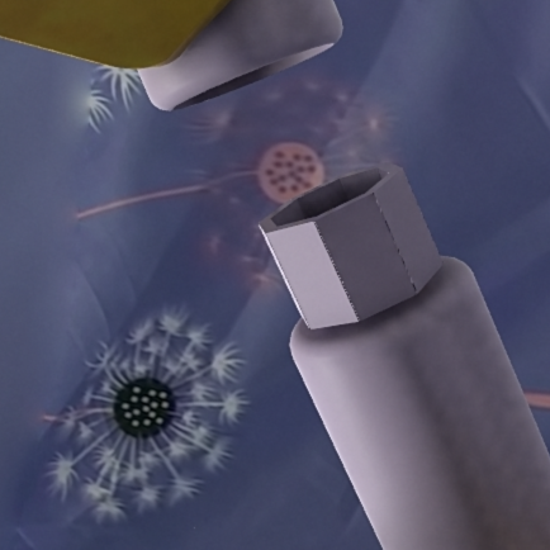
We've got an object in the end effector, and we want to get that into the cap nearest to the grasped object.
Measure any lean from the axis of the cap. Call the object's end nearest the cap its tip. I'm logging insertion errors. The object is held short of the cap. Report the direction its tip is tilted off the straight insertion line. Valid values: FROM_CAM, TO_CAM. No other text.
TO_CAM
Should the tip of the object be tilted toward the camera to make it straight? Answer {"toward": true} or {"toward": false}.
{"toward": false}
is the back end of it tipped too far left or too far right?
right
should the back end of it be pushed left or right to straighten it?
left
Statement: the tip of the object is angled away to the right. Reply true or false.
false
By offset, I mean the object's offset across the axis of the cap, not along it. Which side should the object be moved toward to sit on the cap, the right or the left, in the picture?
left
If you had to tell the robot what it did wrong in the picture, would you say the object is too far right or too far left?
I'd say it's too far right.
